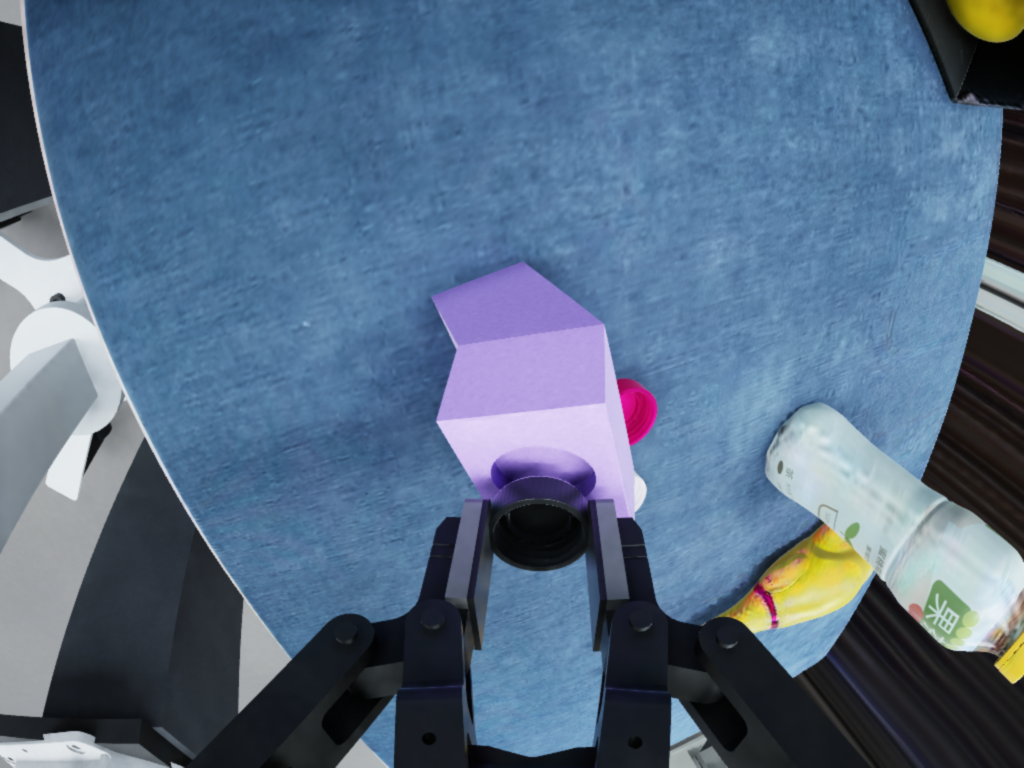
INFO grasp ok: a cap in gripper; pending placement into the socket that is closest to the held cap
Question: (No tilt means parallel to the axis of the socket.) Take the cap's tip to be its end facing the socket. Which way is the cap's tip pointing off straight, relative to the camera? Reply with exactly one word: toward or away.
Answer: away
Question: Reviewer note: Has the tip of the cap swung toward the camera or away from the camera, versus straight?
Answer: The tip has swung 17° away from the camera.
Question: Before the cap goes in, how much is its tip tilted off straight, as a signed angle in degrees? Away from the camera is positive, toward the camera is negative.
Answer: +17°
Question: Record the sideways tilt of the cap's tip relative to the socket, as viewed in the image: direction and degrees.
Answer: Left, 3°
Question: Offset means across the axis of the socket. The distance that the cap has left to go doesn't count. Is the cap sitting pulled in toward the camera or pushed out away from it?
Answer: Pushed out away from the camera, 9.6 mm.
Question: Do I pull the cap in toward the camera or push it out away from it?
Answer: Pull it in toward the camera, 9.6 mm.
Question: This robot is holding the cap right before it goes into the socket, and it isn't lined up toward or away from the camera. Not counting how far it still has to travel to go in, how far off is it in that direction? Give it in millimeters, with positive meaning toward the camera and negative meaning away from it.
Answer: -9.6 mm
